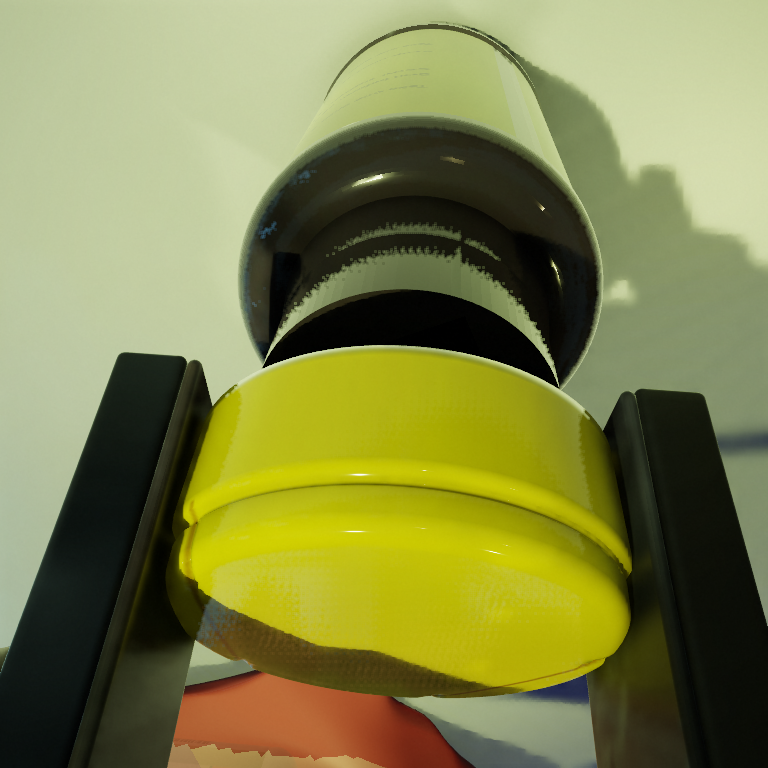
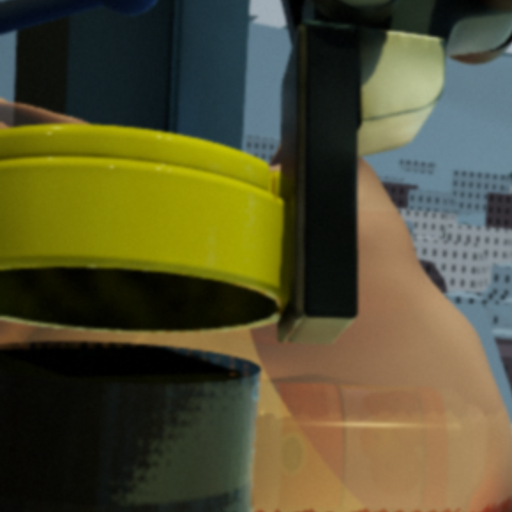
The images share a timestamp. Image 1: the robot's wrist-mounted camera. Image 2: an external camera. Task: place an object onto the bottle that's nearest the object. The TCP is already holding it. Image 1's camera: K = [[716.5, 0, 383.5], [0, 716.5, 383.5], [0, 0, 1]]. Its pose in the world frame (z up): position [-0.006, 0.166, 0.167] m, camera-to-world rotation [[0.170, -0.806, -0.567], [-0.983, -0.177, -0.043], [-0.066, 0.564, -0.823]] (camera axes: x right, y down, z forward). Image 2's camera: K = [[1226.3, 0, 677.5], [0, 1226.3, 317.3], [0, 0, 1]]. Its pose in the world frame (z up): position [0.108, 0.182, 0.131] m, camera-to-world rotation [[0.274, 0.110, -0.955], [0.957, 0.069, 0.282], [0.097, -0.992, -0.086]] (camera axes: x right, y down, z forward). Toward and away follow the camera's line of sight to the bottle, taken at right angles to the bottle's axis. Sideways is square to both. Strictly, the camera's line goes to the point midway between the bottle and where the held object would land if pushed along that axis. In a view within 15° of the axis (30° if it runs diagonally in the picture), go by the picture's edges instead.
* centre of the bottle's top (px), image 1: [406, 428]
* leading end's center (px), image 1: [402, 477]
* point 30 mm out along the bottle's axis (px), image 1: [389, 684]
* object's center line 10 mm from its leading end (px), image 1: [396, 572]
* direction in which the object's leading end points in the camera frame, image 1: [0.08, -0.79, 0.61]
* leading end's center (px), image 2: [121, 302]
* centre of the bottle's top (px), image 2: [118, 359]
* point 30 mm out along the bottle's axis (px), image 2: [132, 110]
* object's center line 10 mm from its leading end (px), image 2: [126, 223]
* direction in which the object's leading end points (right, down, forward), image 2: [0.03, 0.98, -0.20]
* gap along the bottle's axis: 6.8 mm
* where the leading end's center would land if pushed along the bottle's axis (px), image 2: [118, 358]
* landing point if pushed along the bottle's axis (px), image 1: [405, 435]

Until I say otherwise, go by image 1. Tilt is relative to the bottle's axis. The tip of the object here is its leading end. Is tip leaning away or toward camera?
toward

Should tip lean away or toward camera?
away

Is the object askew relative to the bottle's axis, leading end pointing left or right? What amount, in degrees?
0 degrees

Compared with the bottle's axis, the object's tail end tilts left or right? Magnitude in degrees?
0 degrees
